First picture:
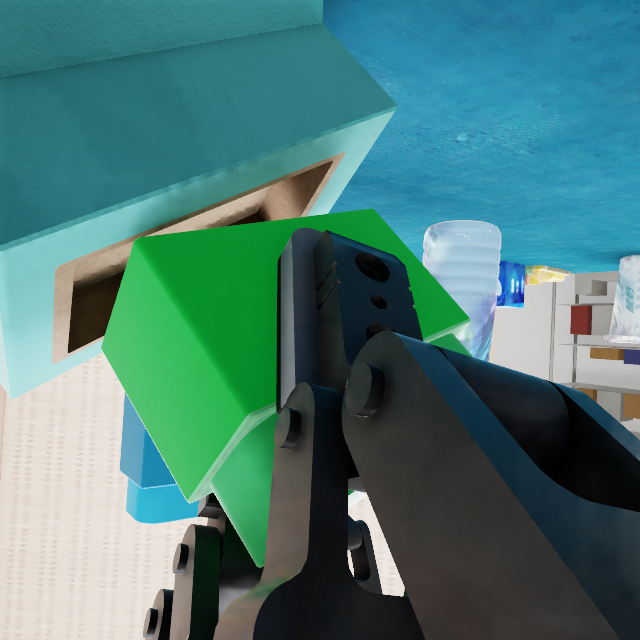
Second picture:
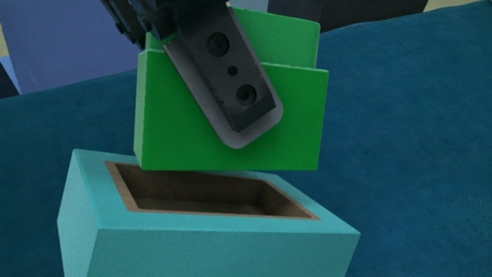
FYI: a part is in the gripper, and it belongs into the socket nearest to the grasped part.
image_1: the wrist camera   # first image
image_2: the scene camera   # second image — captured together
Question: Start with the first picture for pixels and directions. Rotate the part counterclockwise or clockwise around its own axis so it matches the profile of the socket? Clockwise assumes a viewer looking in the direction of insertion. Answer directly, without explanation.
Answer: Counterclockwise
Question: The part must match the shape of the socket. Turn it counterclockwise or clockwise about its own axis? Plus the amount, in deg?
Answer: Counterclockwise, 10°
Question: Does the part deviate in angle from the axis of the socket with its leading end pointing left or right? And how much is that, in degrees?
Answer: Right, 3°
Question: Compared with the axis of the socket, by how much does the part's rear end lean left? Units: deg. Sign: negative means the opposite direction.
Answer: 3
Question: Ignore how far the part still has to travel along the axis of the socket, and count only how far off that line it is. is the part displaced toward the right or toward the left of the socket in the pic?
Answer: toward the right
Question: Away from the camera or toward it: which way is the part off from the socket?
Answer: toward
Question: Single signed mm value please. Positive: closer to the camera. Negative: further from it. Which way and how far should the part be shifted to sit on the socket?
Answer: -2.9
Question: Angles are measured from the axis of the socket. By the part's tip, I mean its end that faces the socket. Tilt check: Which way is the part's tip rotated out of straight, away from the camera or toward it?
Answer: The tip is rotated 12° away from the camera.
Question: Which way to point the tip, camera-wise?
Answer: Toward the camera.
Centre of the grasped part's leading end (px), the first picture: (249,271)
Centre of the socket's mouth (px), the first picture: (207,252)
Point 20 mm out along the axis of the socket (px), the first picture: (262,320)
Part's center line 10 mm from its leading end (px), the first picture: (274,305)
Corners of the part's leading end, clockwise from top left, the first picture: (133,236), (374,207), (317,291), (99,349)
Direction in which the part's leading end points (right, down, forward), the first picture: [-0.57, -0.75, 0.33]
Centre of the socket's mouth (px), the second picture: (216,191)
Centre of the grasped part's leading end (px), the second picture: (223,160)
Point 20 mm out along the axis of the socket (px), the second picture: (232,139)
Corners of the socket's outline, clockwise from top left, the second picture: (114,163), (263,180), (313,217), (138,209)
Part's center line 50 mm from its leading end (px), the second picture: (235,20)
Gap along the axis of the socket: 10.4 mm
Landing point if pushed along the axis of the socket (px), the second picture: (215,186)
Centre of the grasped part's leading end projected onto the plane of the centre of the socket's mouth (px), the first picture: (220,235)
